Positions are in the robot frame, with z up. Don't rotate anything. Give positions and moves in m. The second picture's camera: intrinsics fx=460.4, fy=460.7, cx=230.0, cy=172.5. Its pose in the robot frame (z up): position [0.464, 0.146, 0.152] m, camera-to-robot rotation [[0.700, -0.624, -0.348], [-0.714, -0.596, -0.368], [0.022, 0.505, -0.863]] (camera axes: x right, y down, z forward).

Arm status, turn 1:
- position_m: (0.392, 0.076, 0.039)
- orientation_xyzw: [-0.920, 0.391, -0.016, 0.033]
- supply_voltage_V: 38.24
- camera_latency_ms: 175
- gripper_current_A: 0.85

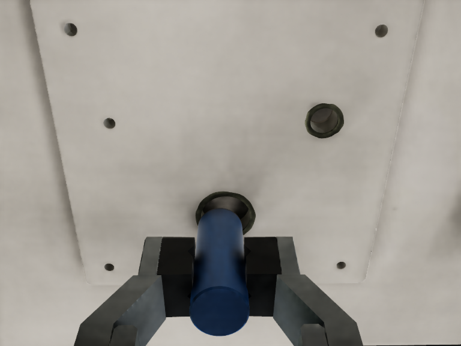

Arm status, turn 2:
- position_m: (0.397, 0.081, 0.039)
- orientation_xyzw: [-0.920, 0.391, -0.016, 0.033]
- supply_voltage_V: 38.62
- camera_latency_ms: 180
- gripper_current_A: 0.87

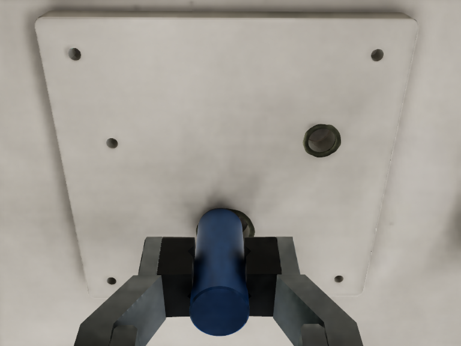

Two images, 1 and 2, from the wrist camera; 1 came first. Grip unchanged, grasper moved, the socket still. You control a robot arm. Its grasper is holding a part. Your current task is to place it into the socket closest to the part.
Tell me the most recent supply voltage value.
38.62 V
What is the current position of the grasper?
(0.397, 0.081, 0.039)
